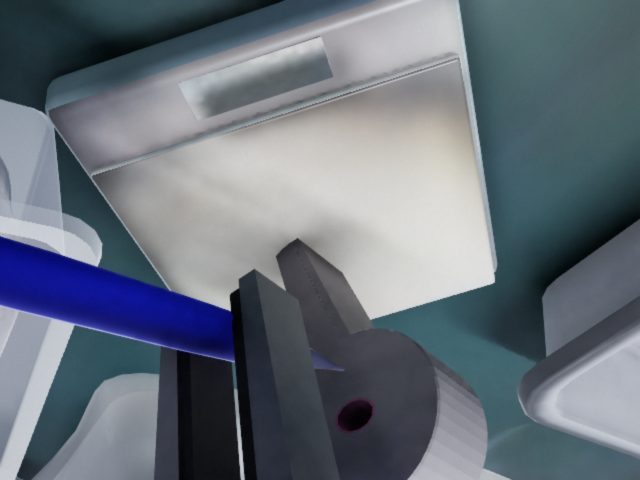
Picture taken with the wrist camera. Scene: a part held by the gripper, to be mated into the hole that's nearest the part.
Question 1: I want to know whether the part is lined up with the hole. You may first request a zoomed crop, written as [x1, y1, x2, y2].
[280, 300, 450, 470]
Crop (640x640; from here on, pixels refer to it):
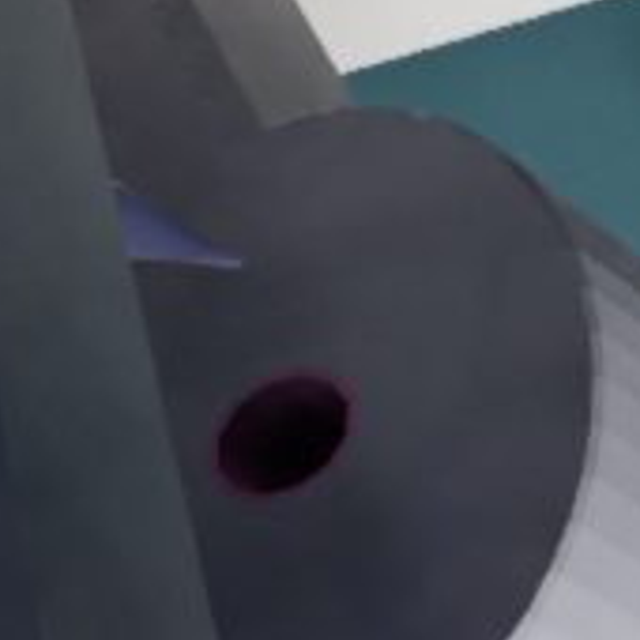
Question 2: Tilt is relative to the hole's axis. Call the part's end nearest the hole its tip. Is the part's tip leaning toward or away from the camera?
It's leaning away from the camera.
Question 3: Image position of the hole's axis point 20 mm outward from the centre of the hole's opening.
(97, 329)
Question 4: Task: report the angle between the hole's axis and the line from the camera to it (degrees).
40°
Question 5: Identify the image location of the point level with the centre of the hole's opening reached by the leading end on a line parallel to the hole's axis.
(345, 329)
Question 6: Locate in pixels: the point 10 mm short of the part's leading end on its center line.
(154, 238)
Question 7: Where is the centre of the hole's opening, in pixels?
(281, 434)
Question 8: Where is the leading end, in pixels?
(240, 262)
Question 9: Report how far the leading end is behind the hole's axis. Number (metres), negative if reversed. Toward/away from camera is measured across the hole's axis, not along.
0.000
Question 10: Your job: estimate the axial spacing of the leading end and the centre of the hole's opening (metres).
0.012 m
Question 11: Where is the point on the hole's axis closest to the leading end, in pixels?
(172, 372)
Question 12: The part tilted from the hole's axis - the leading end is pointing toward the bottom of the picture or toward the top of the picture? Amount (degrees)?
Up, 9°
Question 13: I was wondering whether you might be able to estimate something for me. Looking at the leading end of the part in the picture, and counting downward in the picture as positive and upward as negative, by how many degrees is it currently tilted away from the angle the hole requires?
-9°
